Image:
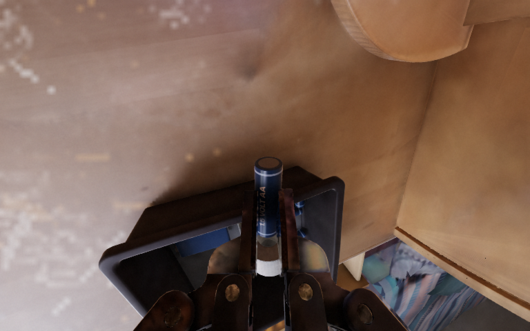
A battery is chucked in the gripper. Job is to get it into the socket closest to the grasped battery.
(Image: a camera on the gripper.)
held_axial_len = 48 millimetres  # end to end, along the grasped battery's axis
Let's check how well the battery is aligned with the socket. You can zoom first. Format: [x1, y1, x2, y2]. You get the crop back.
[210, 170, 330, 290]
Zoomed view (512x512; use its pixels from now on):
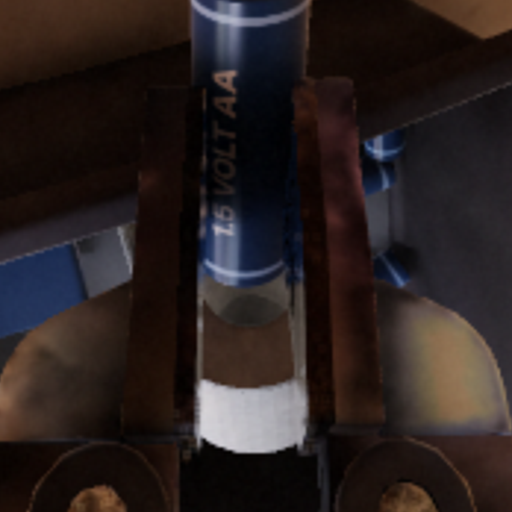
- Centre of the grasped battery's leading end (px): (242, 252)
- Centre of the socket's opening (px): (248, 277)
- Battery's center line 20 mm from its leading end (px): (244, 148)
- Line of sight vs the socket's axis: 26.5°
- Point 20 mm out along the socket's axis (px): (242, 211)
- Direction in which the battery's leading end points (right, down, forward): [-0.01, 0.87, 0.50]
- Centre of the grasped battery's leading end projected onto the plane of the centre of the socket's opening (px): (246, 295)
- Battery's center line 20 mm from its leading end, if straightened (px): (235, 176)
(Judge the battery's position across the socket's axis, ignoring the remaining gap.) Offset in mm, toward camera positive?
2.9 mm
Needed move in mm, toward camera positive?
-2.9 mm
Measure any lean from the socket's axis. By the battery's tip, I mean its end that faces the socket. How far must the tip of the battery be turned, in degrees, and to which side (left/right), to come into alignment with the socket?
4.3 degrees, right
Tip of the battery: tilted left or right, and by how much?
Left by 4.3°
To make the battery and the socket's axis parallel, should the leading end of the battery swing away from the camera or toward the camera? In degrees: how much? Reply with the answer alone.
Away, 13.4°
